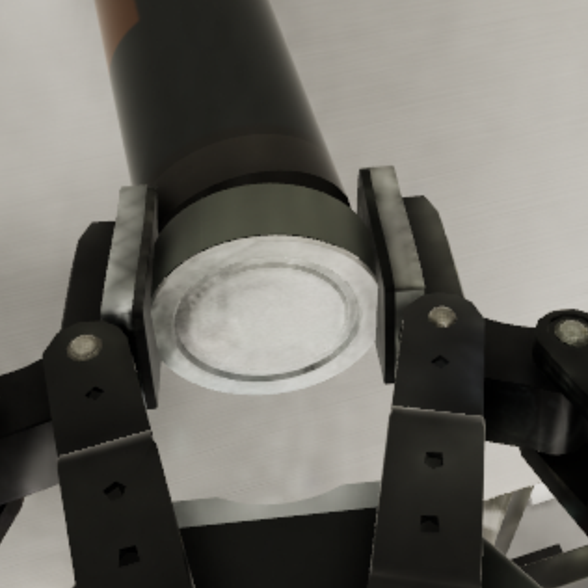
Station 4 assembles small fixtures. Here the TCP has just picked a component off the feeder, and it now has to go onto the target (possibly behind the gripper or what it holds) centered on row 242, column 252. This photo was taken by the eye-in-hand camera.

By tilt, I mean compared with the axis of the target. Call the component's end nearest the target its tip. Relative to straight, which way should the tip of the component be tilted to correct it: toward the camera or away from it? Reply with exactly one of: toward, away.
toward
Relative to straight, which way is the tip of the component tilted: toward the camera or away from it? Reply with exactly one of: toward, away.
away
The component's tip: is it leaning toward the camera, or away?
away
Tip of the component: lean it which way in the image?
Left
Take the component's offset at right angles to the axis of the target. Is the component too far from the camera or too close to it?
Too close to the camera, by 6 mm.
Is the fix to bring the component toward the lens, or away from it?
Away from the lens, 6 mm.
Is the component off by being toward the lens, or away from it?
Toward the lens, 6 mm.
